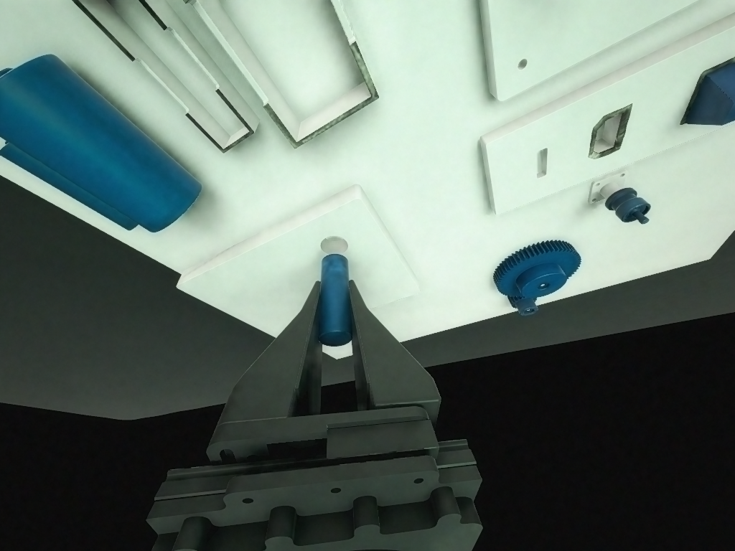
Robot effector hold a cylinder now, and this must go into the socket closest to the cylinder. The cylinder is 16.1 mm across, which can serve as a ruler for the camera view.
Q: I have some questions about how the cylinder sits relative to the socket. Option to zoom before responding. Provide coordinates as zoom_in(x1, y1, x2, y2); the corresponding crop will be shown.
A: zoom_in(240, 220, 400, 380)
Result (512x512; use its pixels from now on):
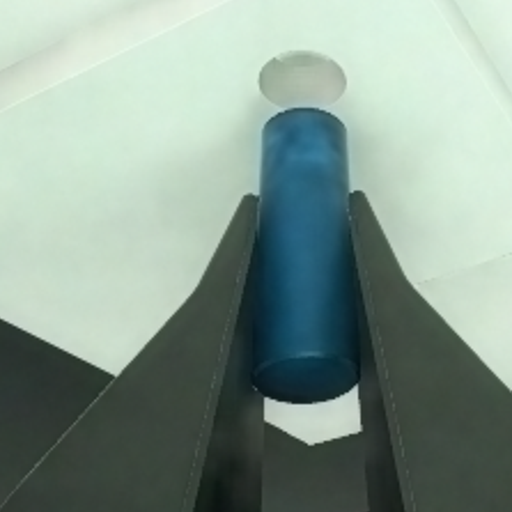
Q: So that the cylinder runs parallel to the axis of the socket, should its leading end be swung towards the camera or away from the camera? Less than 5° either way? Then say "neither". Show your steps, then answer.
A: If it were straight, the cylinder would be seen about 49° from end-on
It's seen about 47° from end-on
Its rear end leans 49 - 47 = 2° towards the camera, so its leading end points away from the camera
Final answer: neither
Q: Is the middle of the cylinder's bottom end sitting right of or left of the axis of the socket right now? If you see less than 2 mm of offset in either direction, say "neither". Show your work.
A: Leading end at (304, 136), socket at (302, 83)
Gap along the axis ≈ 15.1 mm
Pushed straight in, it lands at (305, 78)
Its miss has a component of 2.8 px right
Scale that way ≈ 5.11 px/mm
Offset = 2.8 / 5.11 = 0.5 mm
Final answer: neither
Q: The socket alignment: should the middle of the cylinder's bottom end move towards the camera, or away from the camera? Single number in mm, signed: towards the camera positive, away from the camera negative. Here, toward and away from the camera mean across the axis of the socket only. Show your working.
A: Leading end at (304, 136), socket at (302, 83)
Gap along the axis ≈ 15.1 mm
Pushed straight in, it lands at (305, 78)
Its miss has a component of 5.3 px towards the camera
Scale that way ≈ 3.59 px/mm
Offset = 5.3 / 3.59 = 1.5 mm
Final answer: -1.5
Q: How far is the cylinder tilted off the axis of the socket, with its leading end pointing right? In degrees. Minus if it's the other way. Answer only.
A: -1
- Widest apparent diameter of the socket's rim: 87 px
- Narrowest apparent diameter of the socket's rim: 61 px
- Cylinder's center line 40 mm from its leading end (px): (306, 324)
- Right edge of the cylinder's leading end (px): (348, 136)
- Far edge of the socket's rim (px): (302, 112)
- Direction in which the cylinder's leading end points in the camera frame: [-0.08, -0.76, 0.64]
